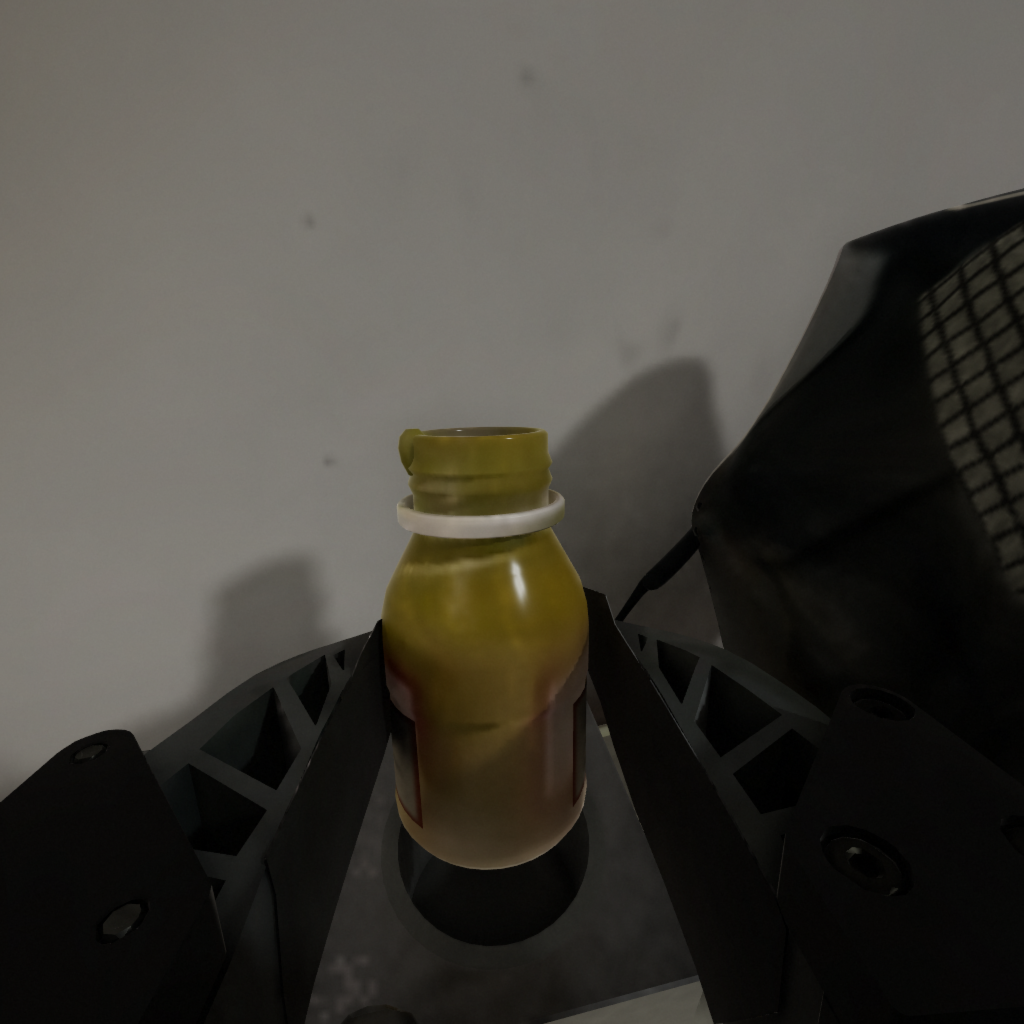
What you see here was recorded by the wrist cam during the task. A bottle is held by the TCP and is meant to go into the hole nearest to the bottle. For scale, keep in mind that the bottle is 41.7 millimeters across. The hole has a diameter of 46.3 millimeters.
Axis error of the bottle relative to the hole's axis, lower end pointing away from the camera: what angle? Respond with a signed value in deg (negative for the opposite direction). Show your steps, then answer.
If it were straight, the bottle would be seen about 35° from end-on
It's seen about 48° from end-on
Its tail end leans 48 - 35 = 13° away from the camera, so its lower end points toward the camera
So: -13

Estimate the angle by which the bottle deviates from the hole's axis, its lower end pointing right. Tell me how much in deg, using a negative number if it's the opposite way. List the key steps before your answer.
Lower end at (492, 793)
50 mm back along its center line: (484, 583)
If it were straight, that would be at (490, 612)
The difference has a component of 6.4 px left
At about 5.24 px/mm, that's 6.4 / 5.24 = 1.2 mm
Its tail end leans asin(1.2 / 50) = 1° that way, so its lower end points right
So: 1

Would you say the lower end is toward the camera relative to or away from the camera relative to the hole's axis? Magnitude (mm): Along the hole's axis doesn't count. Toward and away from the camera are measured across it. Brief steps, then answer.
Lower end at (492, 793), hole at (494, 831)
Gap along the axis ≈ 18.8 mm
Pushed straight in, it lands at (492, 844)
Its miss has a component of 12.3 px toward the camera
Scale that way ≈ 4.19 px/mm
Offset = 12.3 / 4.19 = 2.9 mm
So: 2.9 mm toward
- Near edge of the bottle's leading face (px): (492, 875)
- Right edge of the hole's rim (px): (587, 828)
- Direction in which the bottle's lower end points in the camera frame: [0.02, 0.97, 0.23]
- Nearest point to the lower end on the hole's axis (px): (493, 781)
